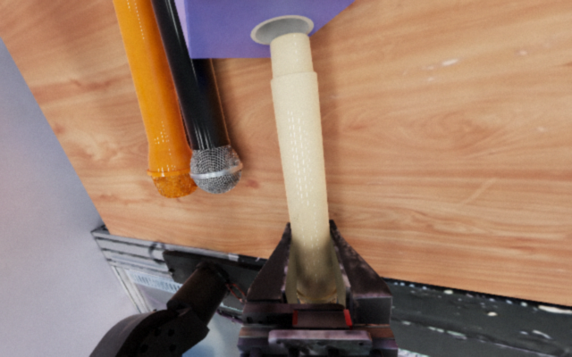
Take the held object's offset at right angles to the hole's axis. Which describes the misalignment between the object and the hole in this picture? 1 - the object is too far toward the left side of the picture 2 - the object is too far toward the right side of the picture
2
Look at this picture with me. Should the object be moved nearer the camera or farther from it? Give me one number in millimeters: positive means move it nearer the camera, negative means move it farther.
+6.2 mm
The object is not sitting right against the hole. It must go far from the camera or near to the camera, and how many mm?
Near to the camera, by 6.2 mm.
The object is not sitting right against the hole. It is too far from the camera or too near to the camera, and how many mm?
Too far from the camera, by 6.2 mm.
